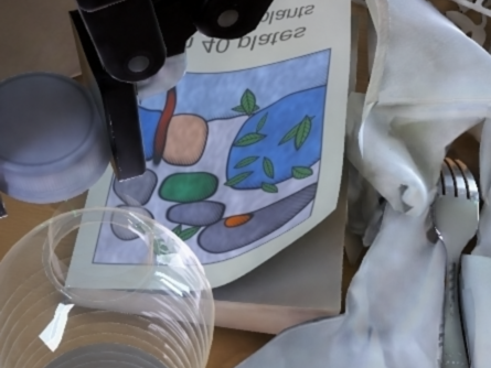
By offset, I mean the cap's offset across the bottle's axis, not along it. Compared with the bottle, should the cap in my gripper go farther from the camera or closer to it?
It should go closer to the camera.
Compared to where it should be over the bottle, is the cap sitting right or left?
left
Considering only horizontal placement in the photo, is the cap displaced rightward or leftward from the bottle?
It's displaced leftward.
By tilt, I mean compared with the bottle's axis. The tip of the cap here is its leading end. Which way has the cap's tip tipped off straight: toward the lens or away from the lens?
Away from the lens, by 2°.
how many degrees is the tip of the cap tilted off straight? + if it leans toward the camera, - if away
-2°
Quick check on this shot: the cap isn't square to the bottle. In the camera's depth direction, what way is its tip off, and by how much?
Away from the camera, 2°
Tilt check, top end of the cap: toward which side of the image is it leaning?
Left
